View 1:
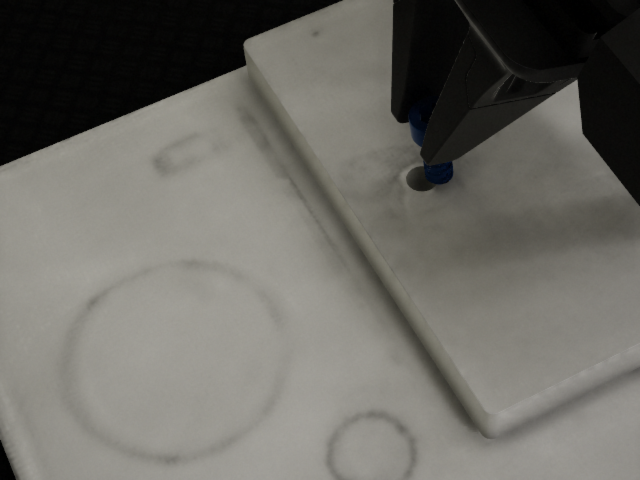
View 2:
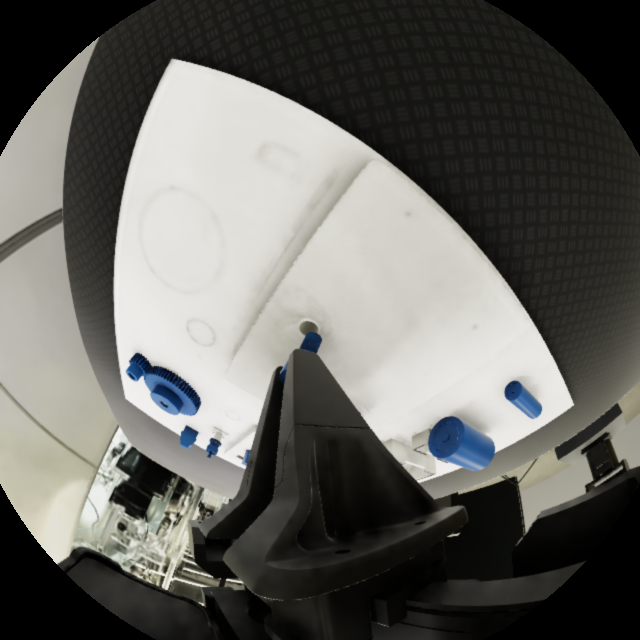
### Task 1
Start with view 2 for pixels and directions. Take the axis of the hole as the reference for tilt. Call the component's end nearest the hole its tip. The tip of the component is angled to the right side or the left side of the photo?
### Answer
It is angled to the right side.
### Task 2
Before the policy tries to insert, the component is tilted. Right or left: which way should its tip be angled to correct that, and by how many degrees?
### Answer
Left, 6 degrees
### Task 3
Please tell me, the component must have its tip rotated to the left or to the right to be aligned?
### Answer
To the left.
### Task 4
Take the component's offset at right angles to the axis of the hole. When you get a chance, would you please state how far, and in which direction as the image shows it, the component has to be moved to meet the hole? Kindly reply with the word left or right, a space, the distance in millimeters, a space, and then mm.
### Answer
left 3.5 mm
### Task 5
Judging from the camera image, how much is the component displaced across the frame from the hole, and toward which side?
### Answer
3.5 mm toward the right
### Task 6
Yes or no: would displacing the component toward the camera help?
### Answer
Yes
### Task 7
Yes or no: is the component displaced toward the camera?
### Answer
No
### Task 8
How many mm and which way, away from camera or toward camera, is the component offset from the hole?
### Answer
3.3 mm away from the camera.
